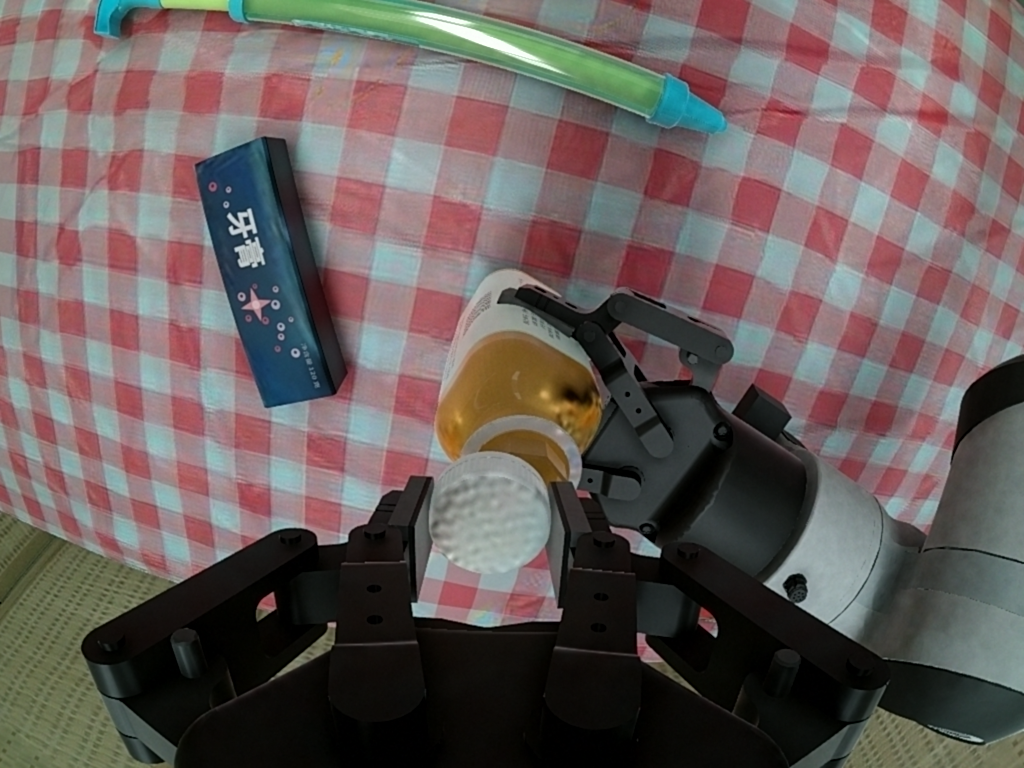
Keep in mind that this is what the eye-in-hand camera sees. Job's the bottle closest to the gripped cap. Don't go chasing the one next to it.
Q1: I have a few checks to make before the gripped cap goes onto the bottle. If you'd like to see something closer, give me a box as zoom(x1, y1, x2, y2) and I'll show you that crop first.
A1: zoom(420, 380, 660, 620)
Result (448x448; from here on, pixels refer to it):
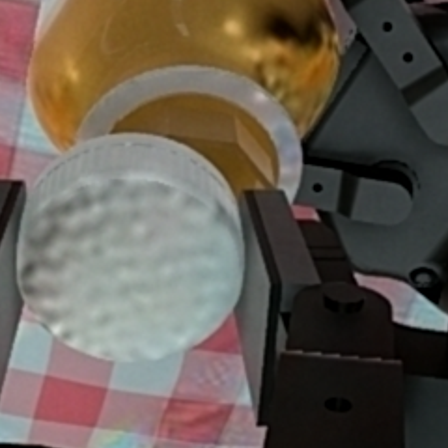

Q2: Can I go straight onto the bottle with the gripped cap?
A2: No. Swing the gripped cap's rear end 8° away from the viewer, pivoting on its leading end. Move the gripped cap 9.6 mm to the right and 2.1 mm away from the viewer. Then push it straight on.

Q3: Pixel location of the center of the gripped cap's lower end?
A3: [131, 231]

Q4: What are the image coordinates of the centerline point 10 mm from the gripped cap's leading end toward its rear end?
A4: [130, 263]

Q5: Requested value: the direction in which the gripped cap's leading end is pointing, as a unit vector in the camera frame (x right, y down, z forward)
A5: [-0.02, -0.30, 0.95]

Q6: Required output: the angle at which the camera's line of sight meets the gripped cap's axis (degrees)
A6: 30°

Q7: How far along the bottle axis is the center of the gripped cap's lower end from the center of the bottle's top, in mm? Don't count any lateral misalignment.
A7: 9.7 mm

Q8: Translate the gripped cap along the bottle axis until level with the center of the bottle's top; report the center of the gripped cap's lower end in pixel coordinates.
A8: [132, 196]
